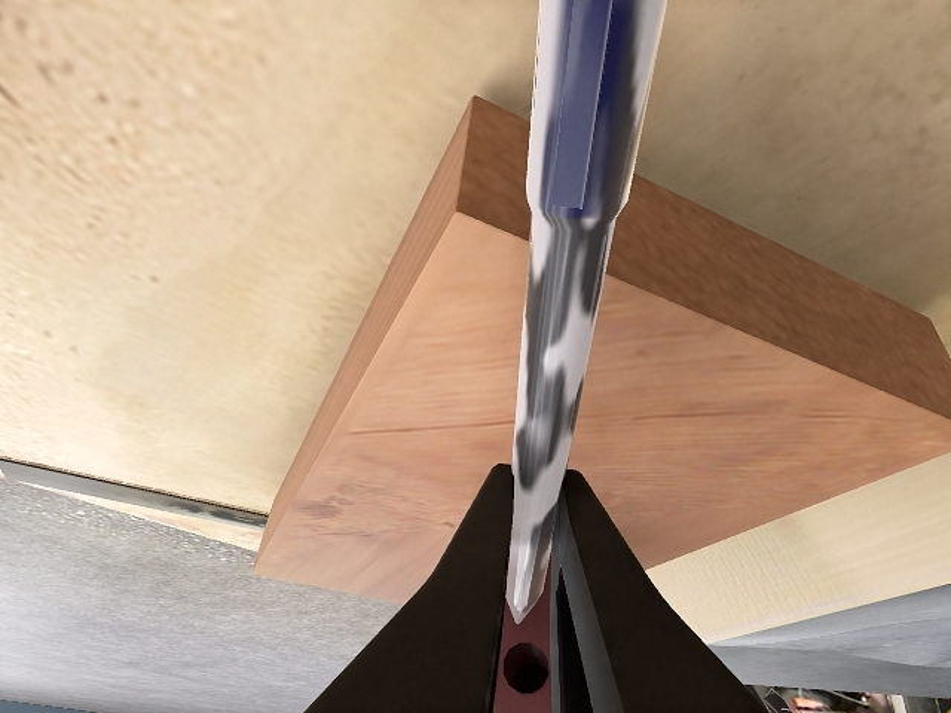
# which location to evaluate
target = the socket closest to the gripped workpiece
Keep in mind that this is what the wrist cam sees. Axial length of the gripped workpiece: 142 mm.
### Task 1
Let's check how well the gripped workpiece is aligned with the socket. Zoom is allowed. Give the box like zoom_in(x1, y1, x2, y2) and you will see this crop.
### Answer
zoom_in(420, 500, 630, 710)
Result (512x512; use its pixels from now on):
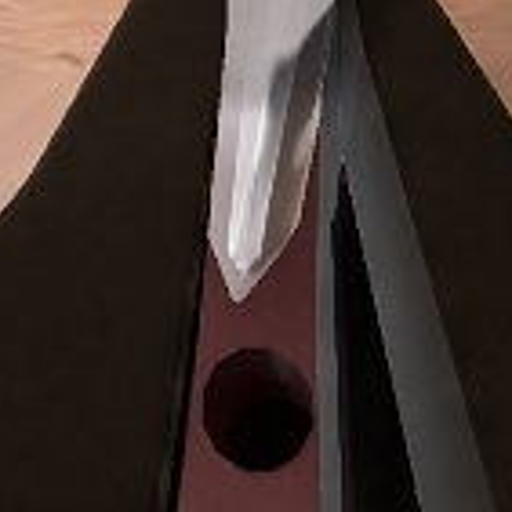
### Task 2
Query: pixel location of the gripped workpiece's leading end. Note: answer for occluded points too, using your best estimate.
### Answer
[237, 296]
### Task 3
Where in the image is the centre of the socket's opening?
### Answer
[257, 407]
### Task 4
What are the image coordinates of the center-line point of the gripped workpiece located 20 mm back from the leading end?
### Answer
[253, 182]
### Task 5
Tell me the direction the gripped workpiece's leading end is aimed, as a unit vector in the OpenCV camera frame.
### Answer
[-0.01, 0.75, 0.66]
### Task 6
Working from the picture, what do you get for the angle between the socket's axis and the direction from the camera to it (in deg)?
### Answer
10.4
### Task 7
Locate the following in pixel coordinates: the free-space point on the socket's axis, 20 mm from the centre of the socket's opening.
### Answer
[239, 361]
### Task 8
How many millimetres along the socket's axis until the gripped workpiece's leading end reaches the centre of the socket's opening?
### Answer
Can't tell exactly from nearly end-on: probably 10 to 26 mm. A look from the side would settle it.
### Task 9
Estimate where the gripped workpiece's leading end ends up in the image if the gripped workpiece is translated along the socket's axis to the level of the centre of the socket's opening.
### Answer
[251, 336]
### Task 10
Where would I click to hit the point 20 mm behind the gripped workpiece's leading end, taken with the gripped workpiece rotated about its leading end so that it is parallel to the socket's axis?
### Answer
[215, 231]
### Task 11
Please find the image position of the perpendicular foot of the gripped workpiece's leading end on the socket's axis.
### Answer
[243, 373]
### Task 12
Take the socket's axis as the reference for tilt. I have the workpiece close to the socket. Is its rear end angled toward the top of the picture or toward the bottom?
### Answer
Top
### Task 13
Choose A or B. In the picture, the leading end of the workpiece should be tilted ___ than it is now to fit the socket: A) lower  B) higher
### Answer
B
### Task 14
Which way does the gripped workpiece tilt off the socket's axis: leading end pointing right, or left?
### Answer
left
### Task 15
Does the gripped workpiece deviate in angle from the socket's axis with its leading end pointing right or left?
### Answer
left
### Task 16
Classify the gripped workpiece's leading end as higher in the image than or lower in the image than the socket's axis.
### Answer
higher
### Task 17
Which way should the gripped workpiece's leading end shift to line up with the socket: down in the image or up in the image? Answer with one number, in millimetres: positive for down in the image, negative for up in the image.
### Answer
6.1
